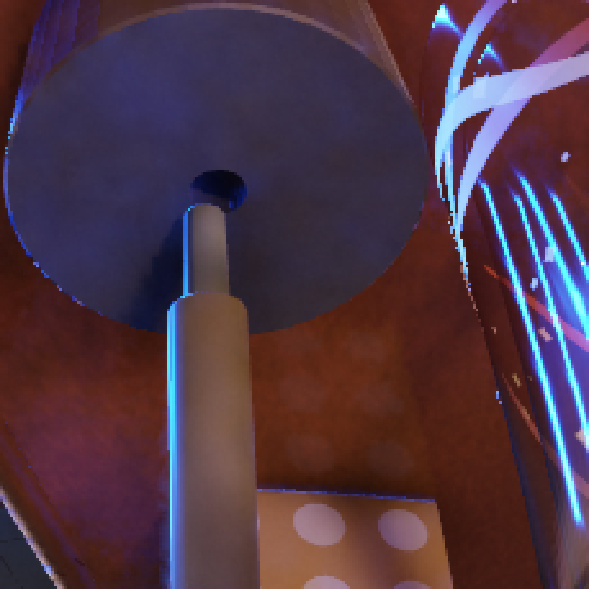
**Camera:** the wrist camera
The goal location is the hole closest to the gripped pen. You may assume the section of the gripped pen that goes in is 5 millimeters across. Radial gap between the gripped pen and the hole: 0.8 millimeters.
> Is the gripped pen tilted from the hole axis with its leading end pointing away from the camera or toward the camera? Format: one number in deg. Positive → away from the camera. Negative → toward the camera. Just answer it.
-15
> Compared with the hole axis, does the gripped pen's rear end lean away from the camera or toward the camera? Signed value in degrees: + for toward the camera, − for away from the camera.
-15
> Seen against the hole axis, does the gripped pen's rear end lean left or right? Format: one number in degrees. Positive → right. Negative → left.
-2
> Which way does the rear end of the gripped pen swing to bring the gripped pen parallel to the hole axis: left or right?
right
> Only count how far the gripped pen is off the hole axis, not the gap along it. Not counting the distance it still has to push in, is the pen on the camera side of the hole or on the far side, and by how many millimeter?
On the far side, 2.5 mm.
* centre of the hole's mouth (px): (218, 192)
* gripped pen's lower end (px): (204, 214)
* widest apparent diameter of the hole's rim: 58 px
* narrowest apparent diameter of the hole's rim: 45 px
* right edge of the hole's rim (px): (247, 190)
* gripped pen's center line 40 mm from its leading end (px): (214, 524)
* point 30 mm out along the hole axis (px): (233, 366)
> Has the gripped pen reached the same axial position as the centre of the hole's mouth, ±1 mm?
yes
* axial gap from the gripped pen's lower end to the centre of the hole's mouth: 0.9 mm
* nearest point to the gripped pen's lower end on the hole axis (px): (218, 196)
